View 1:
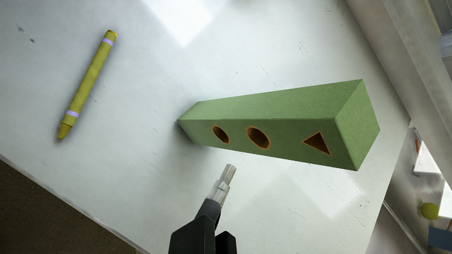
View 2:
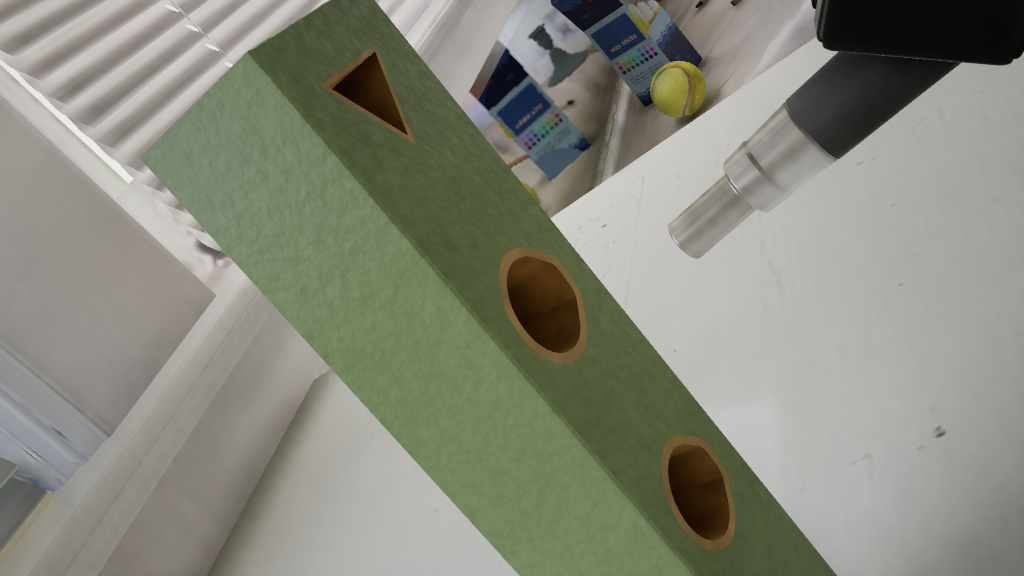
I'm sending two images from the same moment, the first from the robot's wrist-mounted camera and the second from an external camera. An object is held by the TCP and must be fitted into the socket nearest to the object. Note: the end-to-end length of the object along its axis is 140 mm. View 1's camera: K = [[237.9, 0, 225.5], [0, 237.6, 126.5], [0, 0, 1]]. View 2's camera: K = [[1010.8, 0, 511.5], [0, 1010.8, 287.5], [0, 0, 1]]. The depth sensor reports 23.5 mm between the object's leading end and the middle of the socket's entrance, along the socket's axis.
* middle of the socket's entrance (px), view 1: (258, 138)
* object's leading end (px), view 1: (231, 166)
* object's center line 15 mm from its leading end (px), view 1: (219, 190)
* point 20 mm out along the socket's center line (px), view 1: (237, 161)
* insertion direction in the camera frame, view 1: [0.64, -0.64, 0.44]
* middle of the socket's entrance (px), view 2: (545, 302)
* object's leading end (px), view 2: (682, 242)
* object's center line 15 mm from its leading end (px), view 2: (768, 168)
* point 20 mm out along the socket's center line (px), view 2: (652, 244)
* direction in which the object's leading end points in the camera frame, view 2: [-0.65, 0.61, 0.46]
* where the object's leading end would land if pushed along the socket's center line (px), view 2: (555, 310)
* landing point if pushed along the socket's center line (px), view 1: (256, 138)

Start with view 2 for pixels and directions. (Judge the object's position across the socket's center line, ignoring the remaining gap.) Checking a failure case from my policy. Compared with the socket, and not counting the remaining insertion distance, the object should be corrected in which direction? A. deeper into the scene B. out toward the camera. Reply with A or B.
B

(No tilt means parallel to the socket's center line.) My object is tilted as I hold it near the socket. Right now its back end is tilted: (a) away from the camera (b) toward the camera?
a

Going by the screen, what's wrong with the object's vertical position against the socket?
It's low

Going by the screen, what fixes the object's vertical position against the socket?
Bring it higher

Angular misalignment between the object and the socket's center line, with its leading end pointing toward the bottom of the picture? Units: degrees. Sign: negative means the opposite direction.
12

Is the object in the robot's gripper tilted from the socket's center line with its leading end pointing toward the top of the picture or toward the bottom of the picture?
down
